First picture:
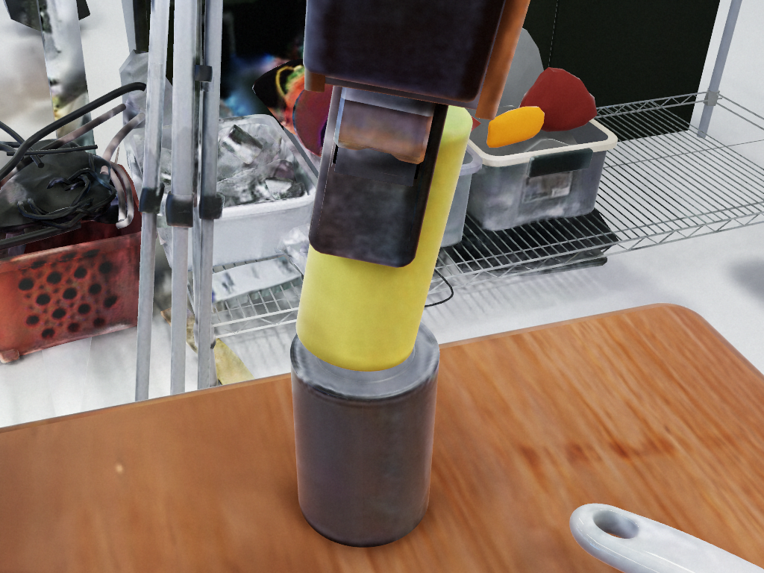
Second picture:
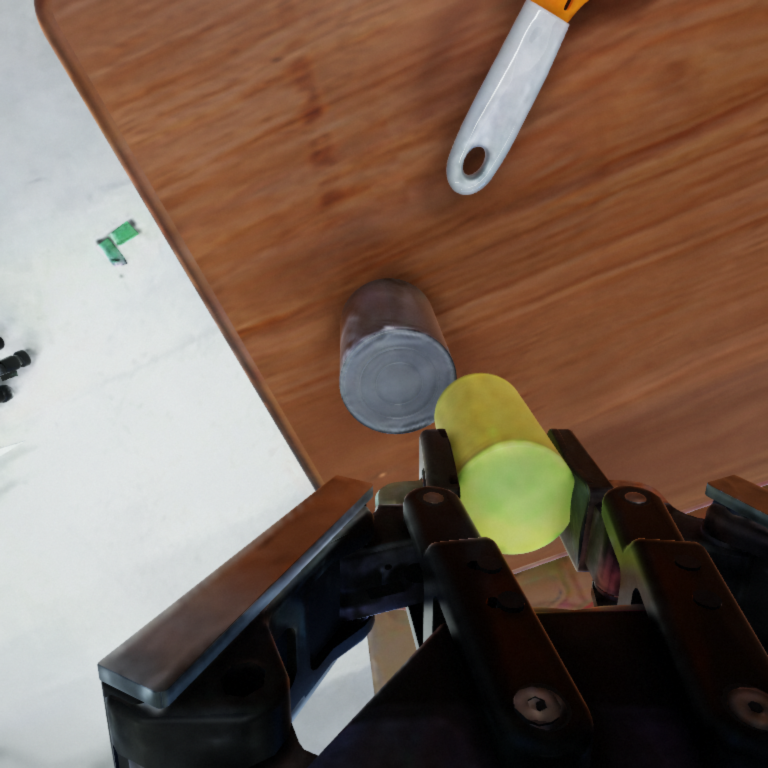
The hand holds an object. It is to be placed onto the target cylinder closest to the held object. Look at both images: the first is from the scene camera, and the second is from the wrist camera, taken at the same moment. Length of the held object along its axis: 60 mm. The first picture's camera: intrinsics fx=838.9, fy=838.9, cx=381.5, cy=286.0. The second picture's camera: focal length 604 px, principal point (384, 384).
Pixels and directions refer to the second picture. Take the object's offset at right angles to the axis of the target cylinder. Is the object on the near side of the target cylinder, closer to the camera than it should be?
No
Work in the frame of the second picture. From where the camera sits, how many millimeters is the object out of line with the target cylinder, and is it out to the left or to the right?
23.7 mm, to the right
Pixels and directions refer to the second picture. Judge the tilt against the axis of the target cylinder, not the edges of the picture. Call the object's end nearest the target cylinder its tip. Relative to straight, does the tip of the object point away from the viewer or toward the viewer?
away
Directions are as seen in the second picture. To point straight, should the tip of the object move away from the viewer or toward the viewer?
toward
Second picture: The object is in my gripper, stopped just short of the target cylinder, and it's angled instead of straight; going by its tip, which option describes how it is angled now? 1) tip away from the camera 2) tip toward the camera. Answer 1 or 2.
1
